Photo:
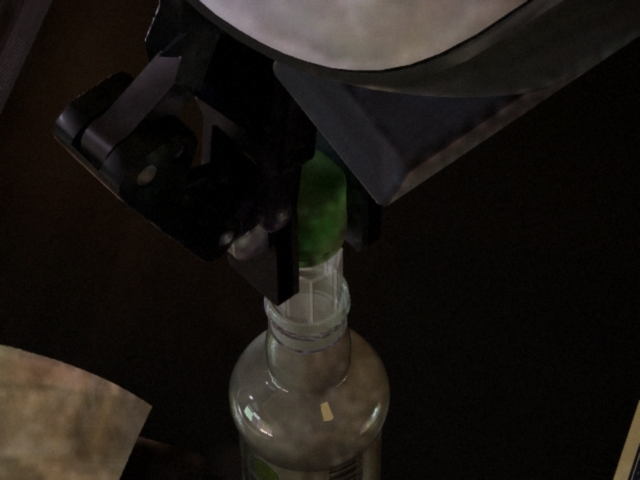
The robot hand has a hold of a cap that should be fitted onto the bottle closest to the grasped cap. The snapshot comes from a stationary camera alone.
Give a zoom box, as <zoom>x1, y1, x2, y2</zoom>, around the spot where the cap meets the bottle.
<zoom>220, 180, 360, 320</zoom>
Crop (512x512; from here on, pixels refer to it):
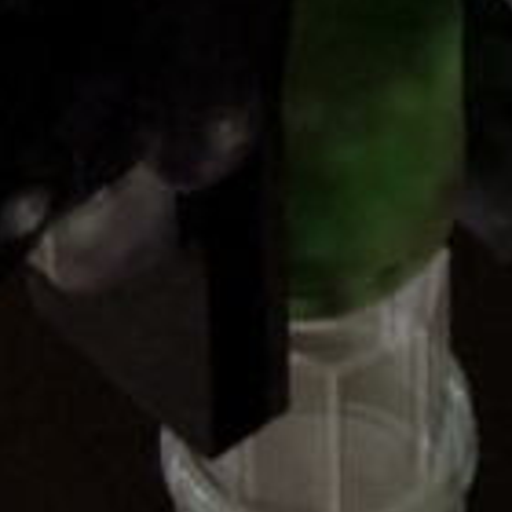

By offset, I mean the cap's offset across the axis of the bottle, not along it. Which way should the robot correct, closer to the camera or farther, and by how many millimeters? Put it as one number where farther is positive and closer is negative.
-1.2 mm

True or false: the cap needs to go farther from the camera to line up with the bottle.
False

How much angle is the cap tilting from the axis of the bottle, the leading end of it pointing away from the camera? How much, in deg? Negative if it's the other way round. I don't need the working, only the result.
1
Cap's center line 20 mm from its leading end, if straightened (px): (288, 23)

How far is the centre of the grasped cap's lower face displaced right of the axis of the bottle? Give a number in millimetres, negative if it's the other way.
-1.5

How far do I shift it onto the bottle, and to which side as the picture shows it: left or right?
1.5 mm to the right

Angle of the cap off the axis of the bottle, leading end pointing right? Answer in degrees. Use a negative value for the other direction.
-1
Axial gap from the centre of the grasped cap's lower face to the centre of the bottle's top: 8.3 mm
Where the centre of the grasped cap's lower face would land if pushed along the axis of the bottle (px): (295, 259)
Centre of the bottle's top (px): (314, 271)
